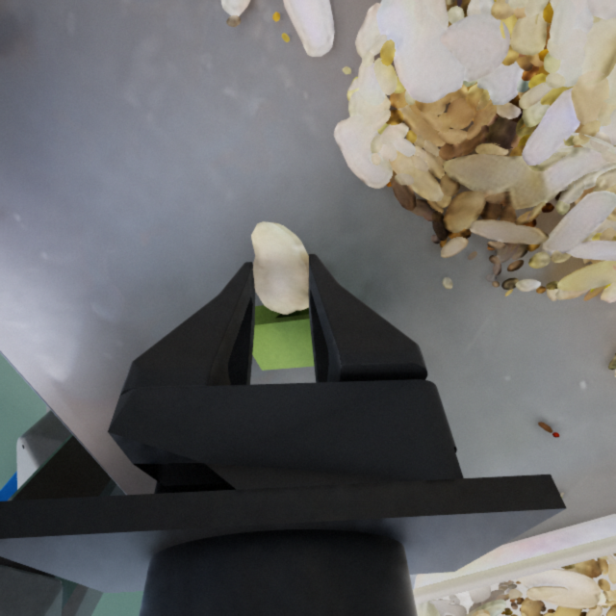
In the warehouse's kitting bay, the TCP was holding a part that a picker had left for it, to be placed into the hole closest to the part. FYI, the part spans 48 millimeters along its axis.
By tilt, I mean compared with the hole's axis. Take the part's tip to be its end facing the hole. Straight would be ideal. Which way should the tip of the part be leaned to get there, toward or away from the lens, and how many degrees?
Toward the lens, 6°
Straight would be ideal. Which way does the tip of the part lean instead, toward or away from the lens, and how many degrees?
Away from the lens, 6°
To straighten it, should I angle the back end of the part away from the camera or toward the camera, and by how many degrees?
Away from the camera, 6 degrees
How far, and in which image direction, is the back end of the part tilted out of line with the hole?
10° to the right
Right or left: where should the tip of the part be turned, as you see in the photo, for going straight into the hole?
right
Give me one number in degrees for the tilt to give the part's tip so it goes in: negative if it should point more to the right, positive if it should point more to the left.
-10°
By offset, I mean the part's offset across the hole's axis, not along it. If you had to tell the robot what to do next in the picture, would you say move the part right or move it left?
I'd say move it right.
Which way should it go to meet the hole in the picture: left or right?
Right
